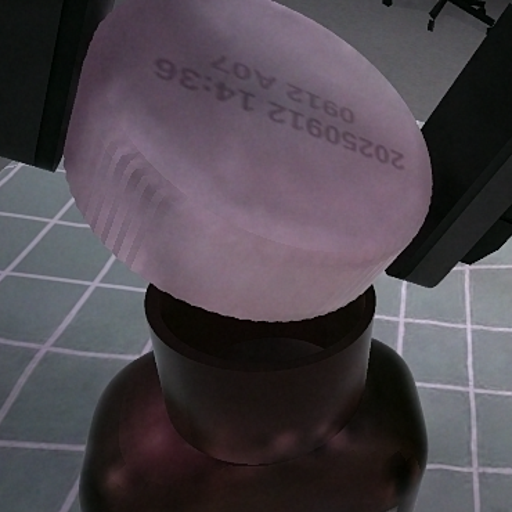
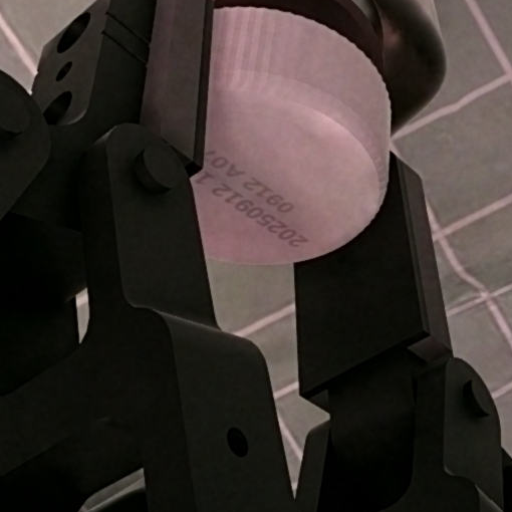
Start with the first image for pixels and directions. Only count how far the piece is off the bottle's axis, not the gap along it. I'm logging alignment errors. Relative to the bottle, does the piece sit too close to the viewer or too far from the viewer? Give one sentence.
It sits too close to the viewer.

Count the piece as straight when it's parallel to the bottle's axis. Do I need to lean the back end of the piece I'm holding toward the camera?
No.

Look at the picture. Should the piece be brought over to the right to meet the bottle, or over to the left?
right

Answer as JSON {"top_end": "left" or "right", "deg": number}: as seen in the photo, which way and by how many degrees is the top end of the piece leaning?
{"top_end": "right", "deg": 19.2}
